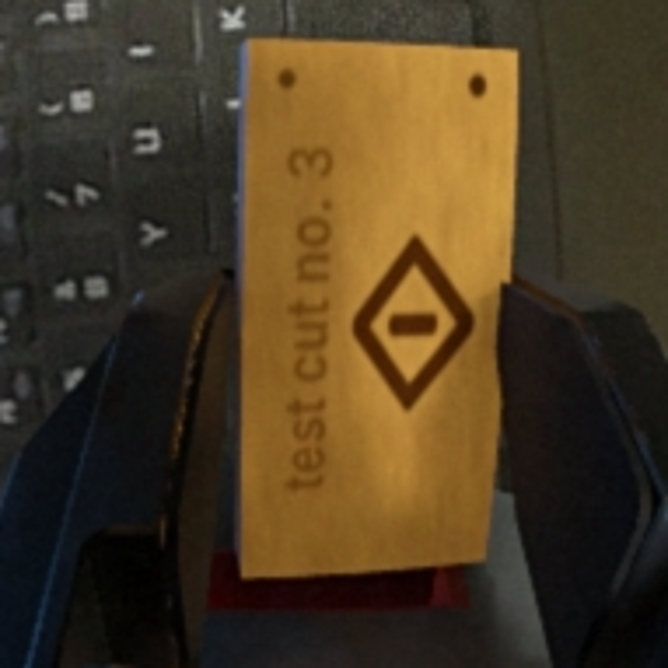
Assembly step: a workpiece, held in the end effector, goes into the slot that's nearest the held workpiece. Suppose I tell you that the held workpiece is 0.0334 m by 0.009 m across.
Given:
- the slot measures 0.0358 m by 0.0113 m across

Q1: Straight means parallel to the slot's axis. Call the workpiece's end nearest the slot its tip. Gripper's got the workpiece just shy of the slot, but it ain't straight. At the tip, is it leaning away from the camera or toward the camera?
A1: Toward

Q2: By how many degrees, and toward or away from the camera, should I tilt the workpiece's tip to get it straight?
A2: 15 degrees, away from the camera.

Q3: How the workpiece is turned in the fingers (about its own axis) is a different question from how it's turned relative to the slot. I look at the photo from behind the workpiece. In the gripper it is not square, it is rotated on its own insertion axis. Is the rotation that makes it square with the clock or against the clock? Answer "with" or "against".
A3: with

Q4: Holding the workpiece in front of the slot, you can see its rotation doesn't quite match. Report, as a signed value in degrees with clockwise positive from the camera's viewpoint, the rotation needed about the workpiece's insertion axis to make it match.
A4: +7 degrees

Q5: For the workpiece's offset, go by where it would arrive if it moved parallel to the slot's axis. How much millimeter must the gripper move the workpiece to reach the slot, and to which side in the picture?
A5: 5.1 mm to the left

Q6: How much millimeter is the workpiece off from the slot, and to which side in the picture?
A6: 5.1 mm to the right
